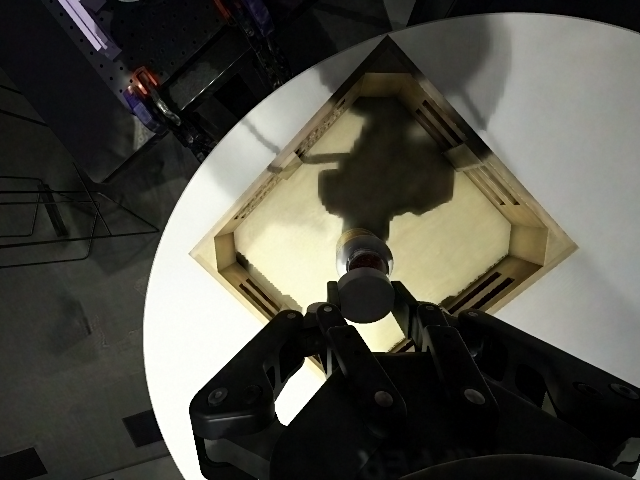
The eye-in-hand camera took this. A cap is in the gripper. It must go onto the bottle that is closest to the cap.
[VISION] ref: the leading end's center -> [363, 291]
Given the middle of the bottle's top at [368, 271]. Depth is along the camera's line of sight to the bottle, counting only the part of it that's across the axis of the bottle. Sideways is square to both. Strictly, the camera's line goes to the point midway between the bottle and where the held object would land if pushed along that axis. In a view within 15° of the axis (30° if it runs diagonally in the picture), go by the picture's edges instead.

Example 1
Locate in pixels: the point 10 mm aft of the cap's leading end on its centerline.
[365, 300]
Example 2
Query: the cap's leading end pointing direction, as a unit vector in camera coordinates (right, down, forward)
[0.00, -0.41, 0.91]
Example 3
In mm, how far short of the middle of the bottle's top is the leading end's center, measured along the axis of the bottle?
Hard to tell from this far: roughly 25 to 47 mm. A closer look would help.
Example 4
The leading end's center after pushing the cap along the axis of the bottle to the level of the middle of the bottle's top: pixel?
[357, 275]
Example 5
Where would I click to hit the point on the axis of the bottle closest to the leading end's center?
[375, 287]
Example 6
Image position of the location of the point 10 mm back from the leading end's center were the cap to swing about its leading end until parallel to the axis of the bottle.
[364, 297]
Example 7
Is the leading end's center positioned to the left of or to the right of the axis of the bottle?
Left
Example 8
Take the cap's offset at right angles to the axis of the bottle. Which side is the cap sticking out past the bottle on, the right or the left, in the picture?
left
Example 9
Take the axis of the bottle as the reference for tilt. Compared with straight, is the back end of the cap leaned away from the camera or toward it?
Away from the camera
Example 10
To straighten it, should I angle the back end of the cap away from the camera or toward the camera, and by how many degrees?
Toward the camera, 15 degrees
